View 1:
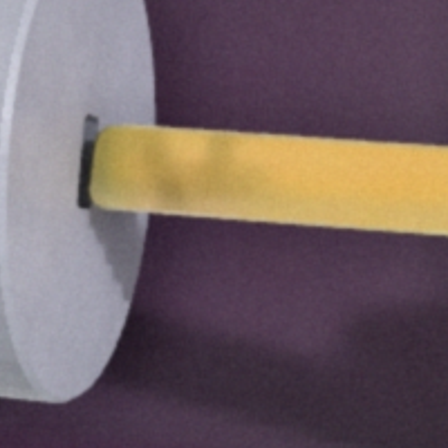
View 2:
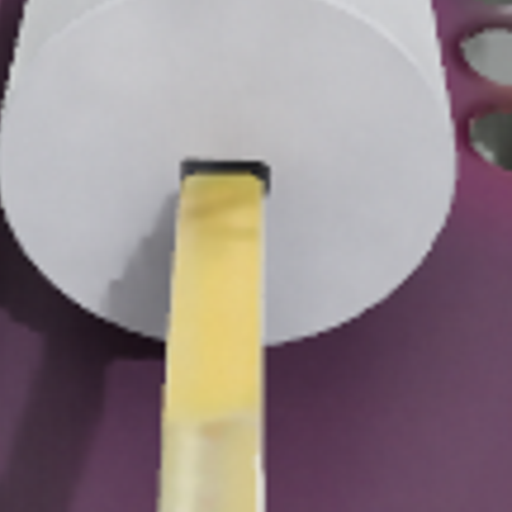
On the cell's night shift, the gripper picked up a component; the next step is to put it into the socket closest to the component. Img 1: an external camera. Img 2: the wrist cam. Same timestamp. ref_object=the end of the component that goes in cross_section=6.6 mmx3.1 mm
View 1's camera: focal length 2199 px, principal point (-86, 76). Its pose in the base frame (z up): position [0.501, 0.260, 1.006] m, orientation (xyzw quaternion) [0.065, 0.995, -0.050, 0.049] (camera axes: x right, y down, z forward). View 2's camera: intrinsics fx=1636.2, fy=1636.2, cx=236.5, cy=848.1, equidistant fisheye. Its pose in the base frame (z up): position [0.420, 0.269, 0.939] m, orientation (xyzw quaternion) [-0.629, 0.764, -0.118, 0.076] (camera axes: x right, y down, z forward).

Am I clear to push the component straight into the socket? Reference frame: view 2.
No. Tilt the component's tail end 7° further from the camera, pivoting on its leading end. Roll it 7° clockwise, as seen from its tail end. Then guide it straight in.
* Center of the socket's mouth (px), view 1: (87, 161)
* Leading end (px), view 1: (94, 166)
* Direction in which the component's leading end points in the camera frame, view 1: [-0.87, -0.04, 0.48]
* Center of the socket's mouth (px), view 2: (225, 178)
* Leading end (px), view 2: (221, 186)
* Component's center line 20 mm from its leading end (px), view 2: (218, 316)
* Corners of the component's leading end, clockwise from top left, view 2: (180, 173), (260, 168), (262, 198), (183, 203)
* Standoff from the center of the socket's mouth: 0.4 mm
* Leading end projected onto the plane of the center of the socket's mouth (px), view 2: (221, 183)
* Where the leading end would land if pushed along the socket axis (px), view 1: (89, 165)
